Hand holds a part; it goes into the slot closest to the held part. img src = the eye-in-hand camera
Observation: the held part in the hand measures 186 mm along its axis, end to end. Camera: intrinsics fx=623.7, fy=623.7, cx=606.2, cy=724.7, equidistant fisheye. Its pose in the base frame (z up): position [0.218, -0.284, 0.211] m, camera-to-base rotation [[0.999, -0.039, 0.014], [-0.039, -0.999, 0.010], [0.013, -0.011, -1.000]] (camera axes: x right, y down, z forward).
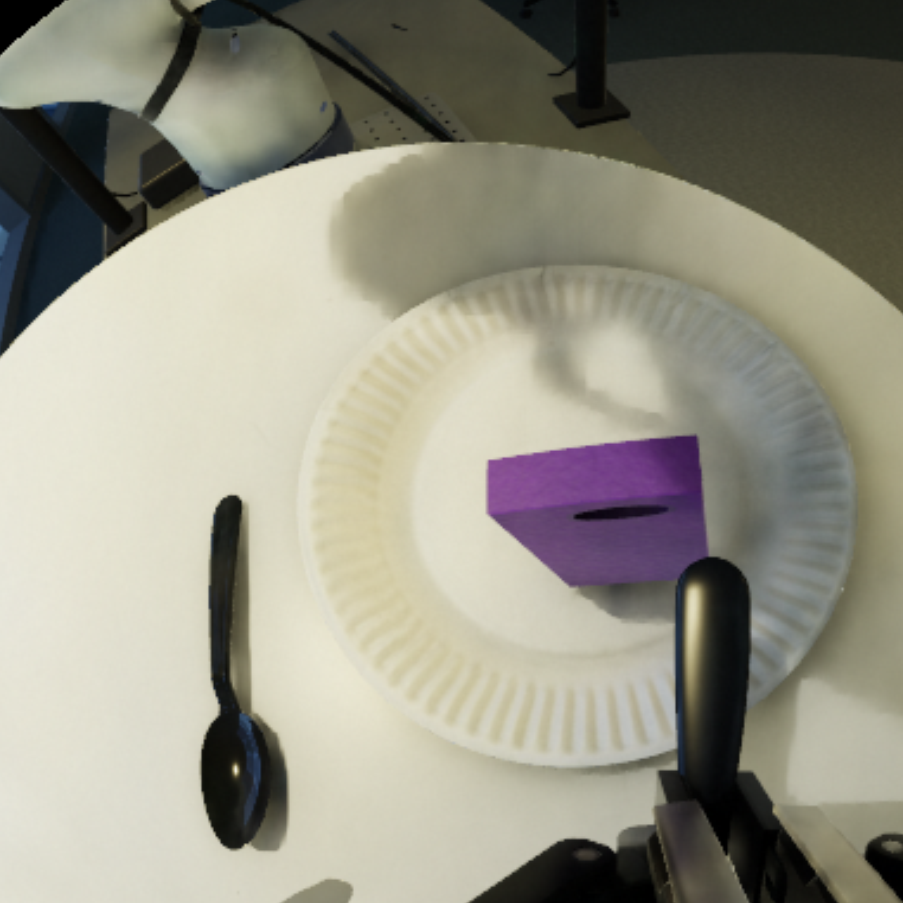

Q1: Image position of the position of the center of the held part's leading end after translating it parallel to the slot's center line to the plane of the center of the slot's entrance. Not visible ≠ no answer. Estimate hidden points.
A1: [709, 519]
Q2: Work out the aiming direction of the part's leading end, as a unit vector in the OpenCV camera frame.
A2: [0.03, -1.00, -0.01]
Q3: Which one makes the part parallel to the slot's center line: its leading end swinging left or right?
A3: Left
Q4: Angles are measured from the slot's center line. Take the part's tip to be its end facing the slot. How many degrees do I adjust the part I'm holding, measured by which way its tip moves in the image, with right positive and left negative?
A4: -4°
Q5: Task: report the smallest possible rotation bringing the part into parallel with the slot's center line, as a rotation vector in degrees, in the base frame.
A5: [-1, 0, 4]
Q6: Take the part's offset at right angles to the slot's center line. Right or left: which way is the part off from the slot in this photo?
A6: It's off to the right.
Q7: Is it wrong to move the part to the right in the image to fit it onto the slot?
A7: Yes
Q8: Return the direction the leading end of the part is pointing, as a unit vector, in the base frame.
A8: [0.06, 1.00, 0.02]
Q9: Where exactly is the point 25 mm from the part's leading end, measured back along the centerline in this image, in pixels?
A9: [711, 649]
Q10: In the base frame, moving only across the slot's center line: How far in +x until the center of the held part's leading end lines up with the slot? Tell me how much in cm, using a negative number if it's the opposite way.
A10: -2.4
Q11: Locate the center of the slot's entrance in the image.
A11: [620, 512]
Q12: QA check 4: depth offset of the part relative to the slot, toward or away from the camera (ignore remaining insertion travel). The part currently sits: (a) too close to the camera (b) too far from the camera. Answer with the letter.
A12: b
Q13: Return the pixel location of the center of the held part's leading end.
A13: [712, 557]
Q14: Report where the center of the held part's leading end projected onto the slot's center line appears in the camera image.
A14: [622, 552]
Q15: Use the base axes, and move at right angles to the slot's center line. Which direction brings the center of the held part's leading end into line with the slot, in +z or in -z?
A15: +z
